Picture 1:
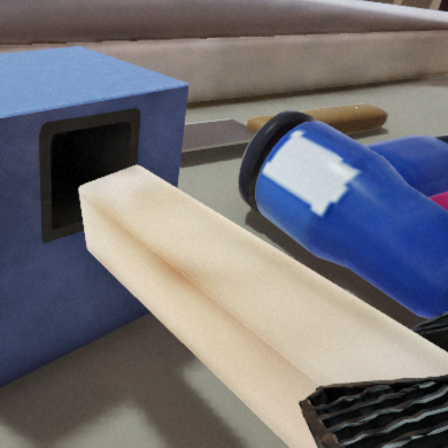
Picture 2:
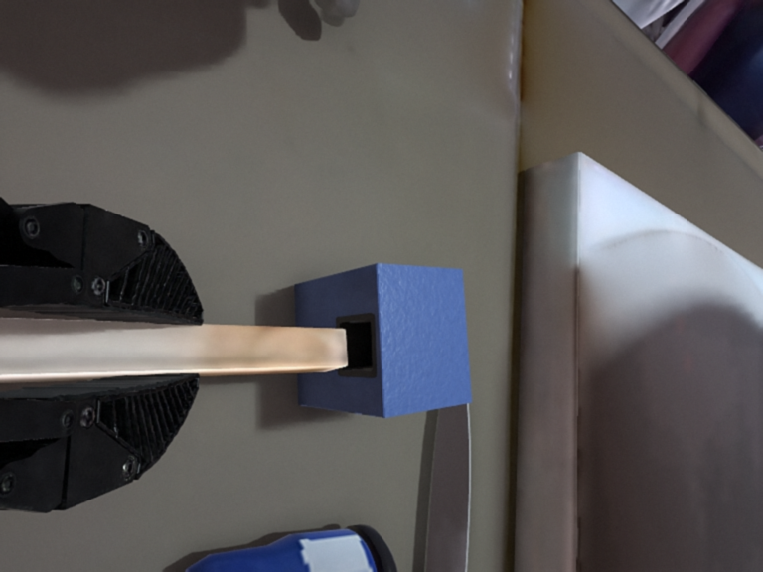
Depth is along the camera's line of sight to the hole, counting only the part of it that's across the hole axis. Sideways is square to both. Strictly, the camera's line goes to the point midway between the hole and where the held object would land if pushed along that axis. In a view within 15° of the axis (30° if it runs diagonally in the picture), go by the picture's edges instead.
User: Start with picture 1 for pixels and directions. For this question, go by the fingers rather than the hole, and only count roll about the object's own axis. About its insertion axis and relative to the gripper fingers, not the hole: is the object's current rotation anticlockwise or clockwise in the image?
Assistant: anticlockwise
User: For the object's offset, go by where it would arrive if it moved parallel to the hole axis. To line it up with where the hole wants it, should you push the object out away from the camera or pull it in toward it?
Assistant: Pull in
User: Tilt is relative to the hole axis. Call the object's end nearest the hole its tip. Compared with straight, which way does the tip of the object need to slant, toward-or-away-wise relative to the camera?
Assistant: Toward the camera
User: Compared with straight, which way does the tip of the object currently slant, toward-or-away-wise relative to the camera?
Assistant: Away from the camera
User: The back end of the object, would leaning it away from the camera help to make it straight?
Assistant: Yes
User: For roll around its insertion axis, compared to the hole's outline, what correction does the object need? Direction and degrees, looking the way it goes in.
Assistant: Clockwise 9°
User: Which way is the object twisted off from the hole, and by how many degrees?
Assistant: Counterclockwise, 9°
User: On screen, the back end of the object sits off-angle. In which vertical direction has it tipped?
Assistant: Down
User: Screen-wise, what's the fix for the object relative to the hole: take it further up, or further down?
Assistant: Take it further up on the screen.
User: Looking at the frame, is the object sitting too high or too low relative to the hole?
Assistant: Too low
